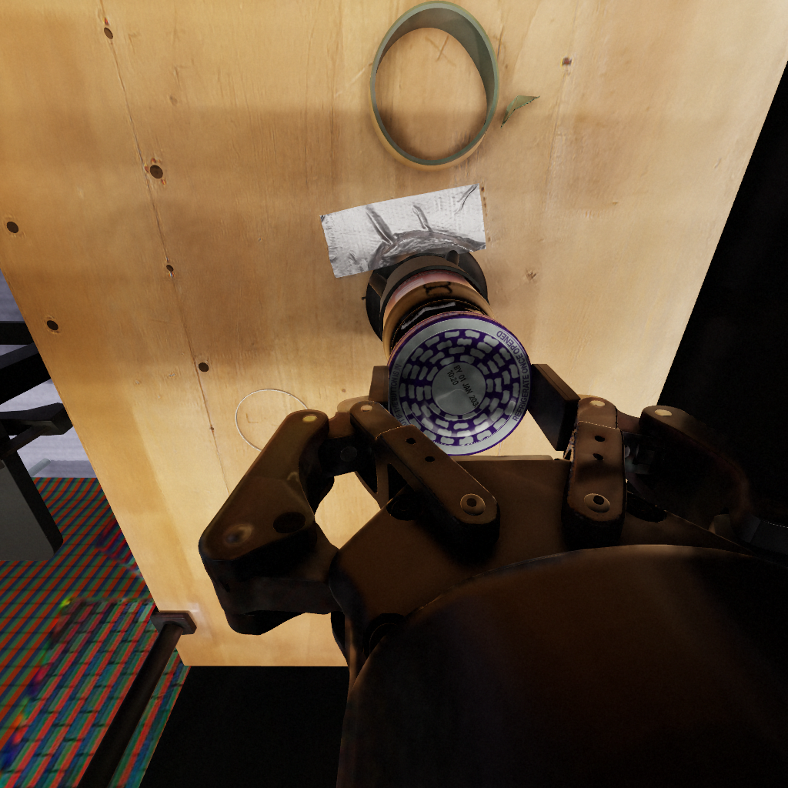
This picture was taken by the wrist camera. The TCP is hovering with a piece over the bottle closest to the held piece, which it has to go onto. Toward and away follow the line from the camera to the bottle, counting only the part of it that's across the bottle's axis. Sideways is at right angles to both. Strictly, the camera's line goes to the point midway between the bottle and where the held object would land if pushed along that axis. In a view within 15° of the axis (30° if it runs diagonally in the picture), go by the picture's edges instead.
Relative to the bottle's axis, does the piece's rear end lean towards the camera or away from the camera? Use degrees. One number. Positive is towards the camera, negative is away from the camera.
+10
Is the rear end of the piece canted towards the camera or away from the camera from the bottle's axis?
towards
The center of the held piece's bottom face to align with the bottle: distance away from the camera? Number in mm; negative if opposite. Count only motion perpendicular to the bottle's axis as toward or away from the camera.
+1.5
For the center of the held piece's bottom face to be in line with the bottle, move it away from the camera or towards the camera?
away
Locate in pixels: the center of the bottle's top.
(447, 360)
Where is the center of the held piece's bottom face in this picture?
(456, 384)
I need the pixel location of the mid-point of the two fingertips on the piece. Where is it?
(455, 379)
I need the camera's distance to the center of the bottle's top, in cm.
20.5 cm
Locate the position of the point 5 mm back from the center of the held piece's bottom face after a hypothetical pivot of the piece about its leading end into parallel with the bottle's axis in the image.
(457, 389)
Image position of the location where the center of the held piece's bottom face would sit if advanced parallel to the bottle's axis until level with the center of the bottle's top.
(446, 358)
